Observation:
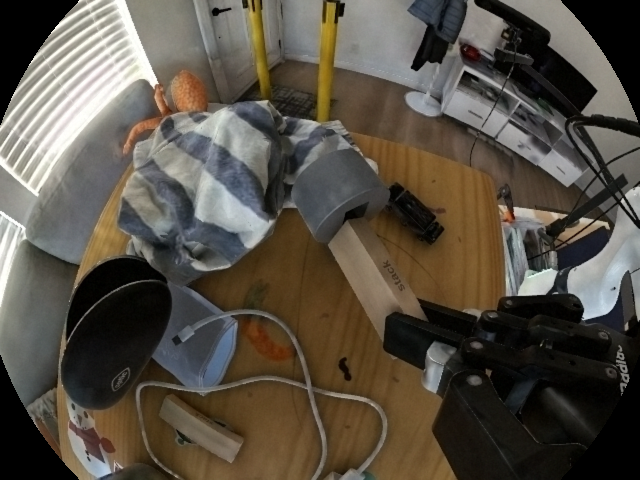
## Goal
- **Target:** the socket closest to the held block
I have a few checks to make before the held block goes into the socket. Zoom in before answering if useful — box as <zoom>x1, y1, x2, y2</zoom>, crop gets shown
<zoom>300, 170, 470, 340</zoom>
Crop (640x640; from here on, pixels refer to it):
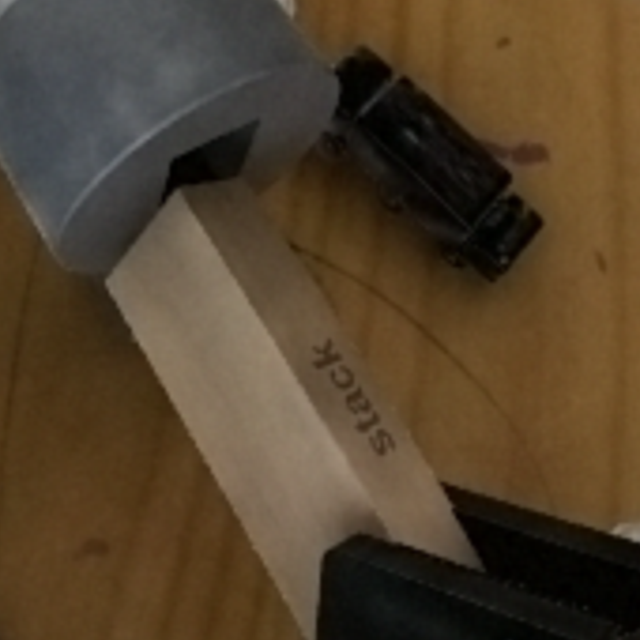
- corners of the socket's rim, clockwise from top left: (171, 158), (262, 116), (230, 195), (152, 234)

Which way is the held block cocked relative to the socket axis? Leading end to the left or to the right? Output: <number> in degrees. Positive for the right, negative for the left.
0.3
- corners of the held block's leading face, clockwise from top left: (175, 185), (244, 175), (168, 266), (102, 282)
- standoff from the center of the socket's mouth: 3.2 mm

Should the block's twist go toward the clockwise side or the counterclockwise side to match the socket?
counterclockwise

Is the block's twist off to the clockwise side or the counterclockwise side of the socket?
clockwise
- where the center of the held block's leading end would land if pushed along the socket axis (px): (161, 213)
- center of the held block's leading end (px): (171, 229)
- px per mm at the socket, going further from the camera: 2.2
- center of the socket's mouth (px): (204, 179)
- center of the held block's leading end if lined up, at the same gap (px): (215, 195)

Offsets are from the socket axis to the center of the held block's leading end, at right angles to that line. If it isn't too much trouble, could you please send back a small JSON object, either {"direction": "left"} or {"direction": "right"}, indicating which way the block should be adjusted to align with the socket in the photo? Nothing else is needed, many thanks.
{"direction": "right"}
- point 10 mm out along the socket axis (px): (239, 232)

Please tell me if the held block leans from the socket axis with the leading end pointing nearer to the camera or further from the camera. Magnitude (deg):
3.7° further
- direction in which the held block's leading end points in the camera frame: [-0.45, -0.81, 0.38]
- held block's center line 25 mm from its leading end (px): (256, 368)
